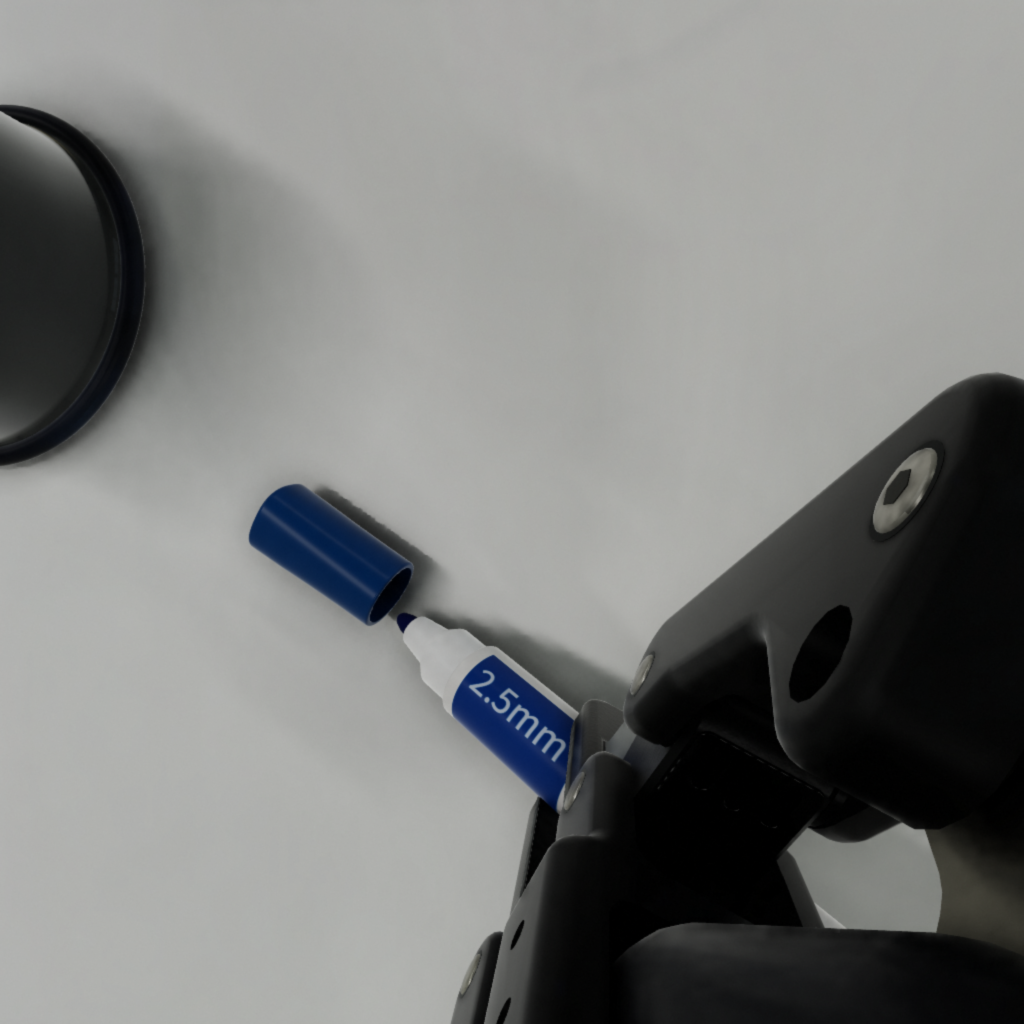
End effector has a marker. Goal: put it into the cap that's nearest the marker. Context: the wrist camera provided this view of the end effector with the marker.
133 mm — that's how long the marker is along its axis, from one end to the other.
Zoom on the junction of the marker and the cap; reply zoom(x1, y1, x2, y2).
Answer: zoom(320, 510, 500, 690)
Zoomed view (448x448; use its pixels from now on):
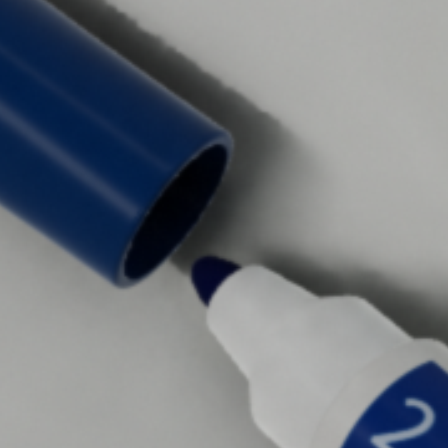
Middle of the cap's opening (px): (176, 212)

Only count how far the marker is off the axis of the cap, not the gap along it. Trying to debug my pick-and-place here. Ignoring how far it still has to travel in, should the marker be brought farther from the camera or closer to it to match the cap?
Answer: Closer

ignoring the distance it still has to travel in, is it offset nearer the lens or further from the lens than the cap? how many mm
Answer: further from the lens, 1 mm
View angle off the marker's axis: 53°

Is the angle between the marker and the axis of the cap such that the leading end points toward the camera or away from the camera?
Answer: Away

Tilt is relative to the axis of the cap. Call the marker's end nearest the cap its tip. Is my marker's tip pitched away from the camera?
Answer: Yes.
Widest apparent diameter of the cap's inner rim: 163 px
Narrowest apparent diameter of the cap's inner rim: 43 px
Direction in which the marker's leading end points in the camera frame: [-0.69, -0.44, 0.58]
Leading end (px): (196, 263)
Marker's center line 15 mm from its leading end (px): (307, 359)
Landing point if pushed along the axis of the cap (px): (162, 239)
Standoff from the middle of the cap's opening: 4 mm
